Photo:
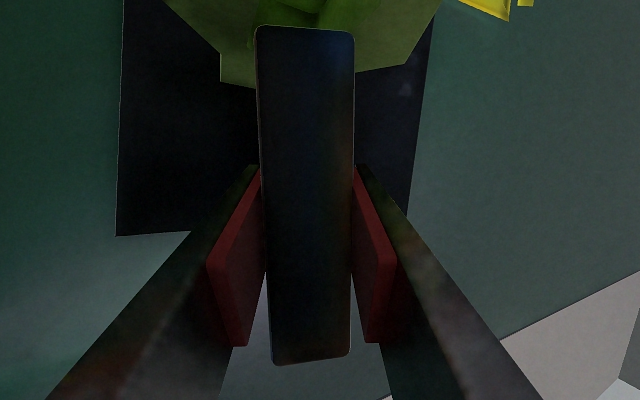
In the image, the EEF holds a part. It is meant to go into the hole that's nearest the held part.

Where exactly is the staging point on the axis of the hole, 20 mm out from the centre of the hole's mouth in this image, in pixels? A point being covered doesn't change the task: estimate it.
(296, 102)
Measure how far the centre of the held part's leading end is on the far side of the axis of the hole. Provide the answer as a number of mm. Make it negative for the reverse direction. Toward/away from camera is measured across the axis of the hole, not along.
4
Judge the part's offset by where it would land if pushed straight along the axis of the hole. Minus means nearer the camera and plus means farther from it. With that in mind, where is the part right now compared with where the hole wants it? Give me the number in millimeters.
+4 mm
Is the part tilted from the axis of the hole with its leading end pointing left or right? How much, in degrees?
5° left
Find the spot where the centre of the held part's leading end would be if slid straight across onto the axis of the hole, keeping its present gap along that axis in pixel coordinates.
(299, 55)
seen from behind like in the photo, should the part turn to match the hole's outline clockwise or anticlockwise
clockwise
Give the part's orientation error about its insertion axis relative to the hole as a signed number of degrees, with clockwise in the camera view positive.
-15°
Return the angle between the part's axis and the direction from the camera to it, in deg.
69
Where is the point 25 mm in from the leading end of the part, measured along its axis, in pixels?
(301, 144)
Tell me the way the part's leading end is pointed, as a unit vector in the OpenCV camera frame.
[-0.01, -0.98, -0.17]
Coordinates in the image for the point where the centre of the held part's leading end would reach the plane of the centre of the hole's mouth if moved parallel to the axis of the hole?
(301, 37)
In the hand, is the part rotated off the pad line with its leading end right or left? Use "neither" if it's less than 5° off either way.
neither
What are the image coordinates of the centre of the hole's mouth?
(300, 29)
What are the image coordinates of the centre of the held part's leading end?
(299, 61)
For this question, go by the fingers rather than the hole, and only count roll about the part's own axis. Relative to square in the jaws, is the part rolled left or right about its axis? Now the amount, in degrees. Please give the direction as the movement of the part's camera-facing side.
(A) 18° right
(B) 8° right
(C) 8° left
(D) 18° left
B
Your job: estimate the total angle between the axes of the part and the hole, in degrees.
5
